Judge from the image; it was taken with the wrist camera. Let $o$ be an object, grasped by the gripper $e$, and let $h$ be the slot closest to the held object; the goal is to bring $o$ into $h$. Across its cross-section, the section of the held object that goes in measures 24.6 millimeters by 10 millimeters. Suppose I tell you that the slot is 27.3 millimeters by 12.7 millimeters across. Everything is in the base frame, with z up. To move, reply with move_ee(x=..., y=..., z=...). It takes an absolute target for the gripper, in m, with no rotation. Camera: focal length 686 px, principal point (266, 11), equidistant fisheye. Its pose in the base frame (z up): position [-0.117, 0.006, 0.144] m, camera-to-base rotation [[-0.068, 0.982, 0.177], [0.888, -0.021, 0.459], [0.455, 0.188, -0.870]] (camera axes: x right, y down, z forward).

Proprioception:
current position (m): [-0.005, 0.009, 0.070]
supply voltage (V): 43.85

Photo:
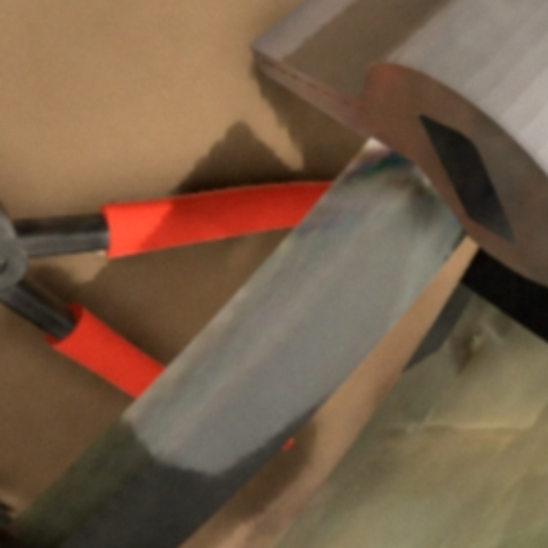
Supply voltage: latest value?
43.85 V

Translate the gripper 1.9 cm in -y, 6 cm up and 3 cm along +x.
move_ee(x=0.025, y=-0.010, z=0.130)

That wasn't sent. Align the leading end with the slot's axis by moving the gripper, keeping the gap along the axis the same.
move_ee(x=-0.003, y=0.010, z=0.074)
